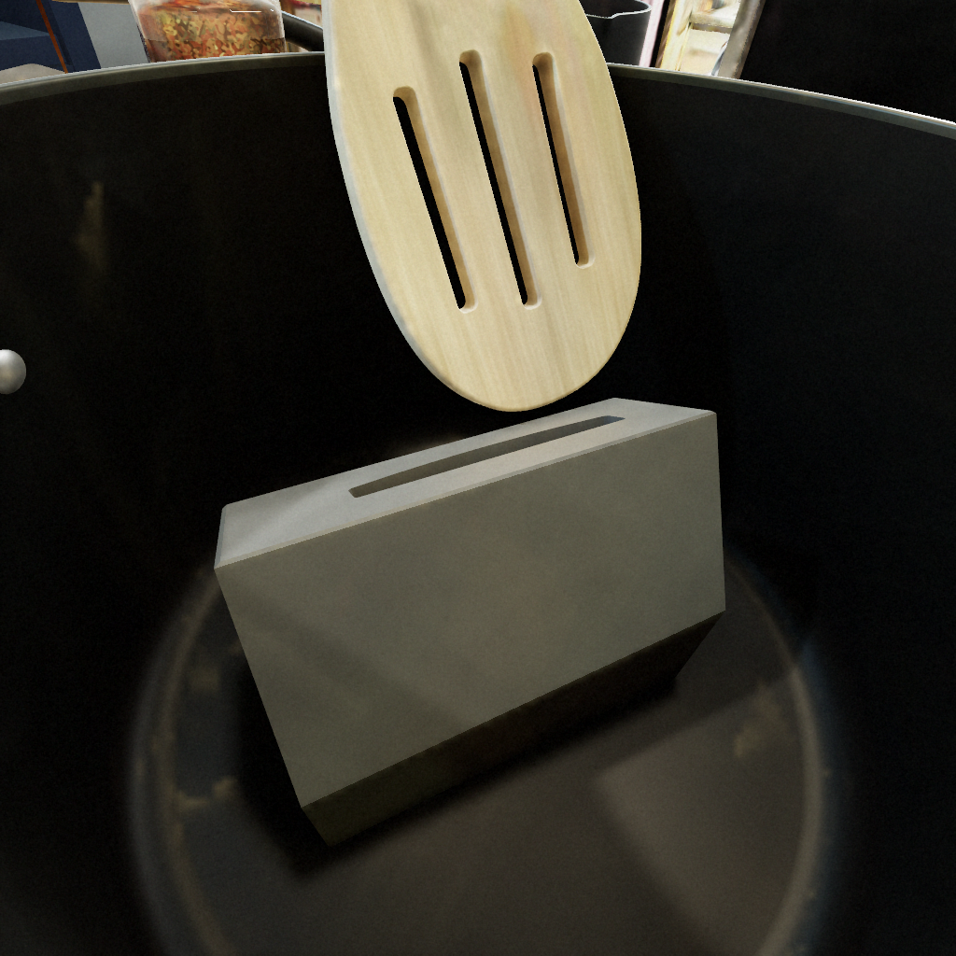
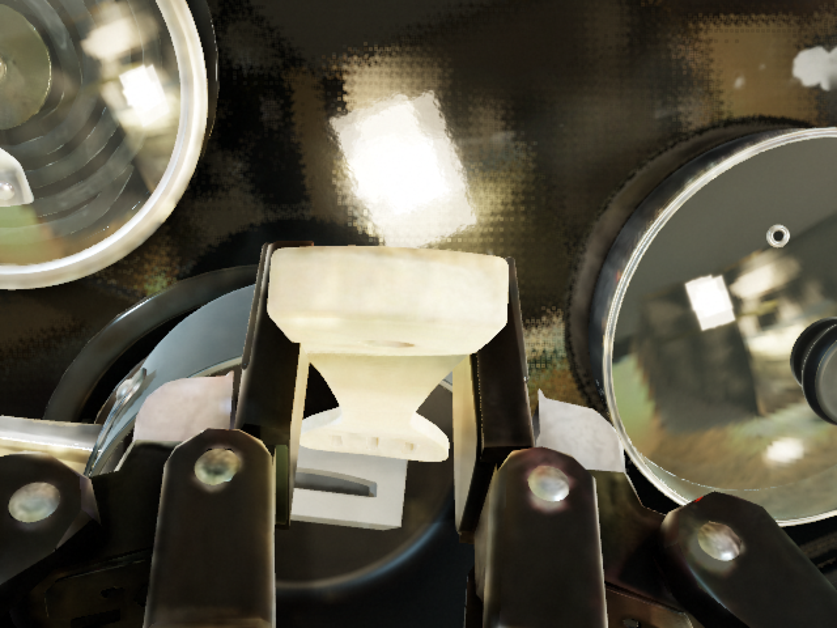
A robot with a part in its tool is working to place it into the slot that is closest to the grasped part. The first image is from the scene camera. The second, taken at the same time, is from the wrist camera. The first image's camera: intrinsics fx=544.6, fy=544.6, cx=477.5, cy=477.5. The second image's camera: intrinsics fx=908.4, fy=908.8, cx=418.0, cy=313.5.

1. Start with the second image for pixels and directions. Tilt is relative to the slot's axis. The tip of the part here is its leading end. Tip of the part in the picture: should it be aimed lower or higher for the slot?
lower

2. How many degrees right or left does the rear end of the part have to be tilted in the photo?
9° right.

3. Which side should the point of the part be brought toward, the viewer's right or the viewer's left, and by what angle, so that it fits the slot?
The viewer's left, 9°

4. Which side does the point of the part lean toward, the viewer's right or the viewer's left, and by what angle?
The viewer's right, 9°

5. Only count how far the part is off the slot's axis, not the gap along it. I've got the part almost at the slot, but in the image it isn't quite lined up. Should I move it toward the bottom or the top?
bottom

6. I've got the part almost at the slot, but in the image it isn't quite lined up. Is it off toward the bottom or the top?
top

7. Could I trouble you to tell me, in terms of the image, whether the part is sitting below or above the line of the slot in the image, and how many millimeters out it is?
Above, 13.1 mm

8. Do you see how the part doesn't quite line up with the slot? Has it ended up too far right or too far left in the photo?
It's ended up too far right.

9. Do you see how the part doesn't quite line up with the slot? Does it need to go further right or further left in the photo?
It needs to go further left.

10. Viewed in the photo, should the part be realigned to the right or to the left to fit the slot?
Left
